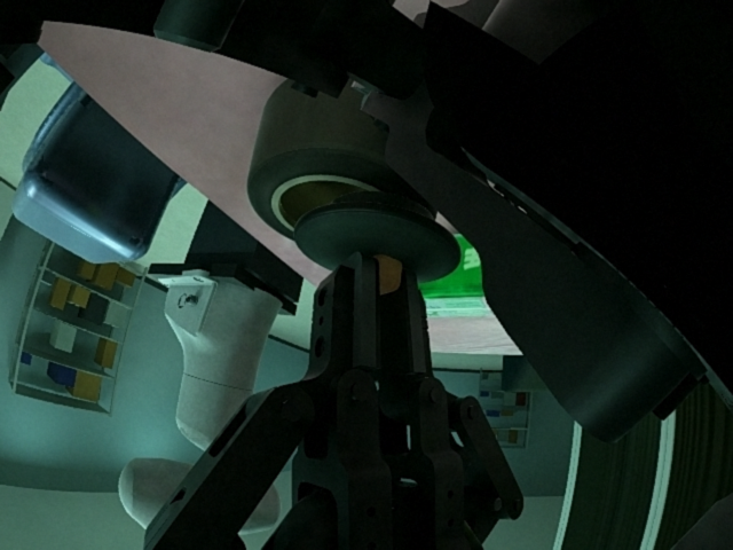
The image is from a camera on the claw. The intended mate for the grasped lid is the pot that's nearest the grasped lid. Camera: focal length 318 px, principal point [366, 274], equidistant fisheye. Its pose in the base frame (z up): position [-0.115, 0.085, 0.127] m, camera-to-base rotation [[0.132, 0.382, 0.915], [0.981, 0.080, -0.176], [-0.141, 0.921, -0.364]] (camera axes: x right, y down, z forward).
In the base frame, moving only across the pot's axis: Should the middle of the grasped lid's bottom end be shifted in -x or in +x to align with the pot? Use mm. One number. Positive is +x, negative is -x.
+14.1
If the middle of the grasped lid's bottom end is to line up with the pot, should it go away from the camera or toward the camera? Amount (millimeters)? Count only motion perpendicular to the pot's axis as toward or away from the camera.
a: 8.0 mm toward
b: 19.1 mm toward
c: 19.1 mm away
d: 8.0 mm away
c
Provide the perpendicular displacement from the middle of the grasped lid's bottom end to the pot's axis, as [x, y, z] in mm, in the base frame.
[14.1, -22.0, 0.0]
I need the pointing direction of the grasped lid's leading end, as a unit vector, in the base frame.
[-0.02, 0.02, -1.00]
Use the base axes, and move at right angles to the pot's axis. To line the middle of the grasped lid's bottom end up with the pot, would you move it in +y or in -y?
-y
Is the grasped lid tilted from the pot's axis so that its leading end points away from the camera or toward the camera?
toward
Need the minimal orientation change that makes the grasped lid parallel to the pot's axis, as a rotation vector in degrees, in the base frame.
[-1, -1, 0]
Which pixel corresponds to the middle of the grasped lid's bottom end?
[380, 223]
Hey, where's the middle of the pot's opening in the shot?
[337, 218]
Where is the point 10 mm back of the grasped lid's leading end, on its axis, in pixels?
[377, 247]
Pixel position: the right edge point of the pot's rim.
[397, 229]
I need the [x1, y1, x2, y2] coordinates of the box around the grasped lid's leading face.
[326, 190, 437, 248]
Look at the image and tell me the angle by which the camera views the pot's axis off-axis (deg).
60°
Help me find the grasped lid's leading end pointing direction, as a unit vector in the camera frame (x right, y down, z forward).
[0.16, -0.93, 0.34]
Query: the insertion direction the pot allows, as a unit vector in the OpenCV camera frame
[0.14, -0.92, 0.36]
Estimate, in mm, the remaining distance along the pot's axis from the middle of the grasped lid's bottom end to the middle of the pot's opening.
10.1 mm
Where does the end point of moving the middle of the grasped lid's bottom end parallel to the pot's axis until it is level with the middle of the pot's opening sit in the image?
[383, 201]
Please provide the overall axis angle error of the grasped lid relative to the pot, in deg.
2°
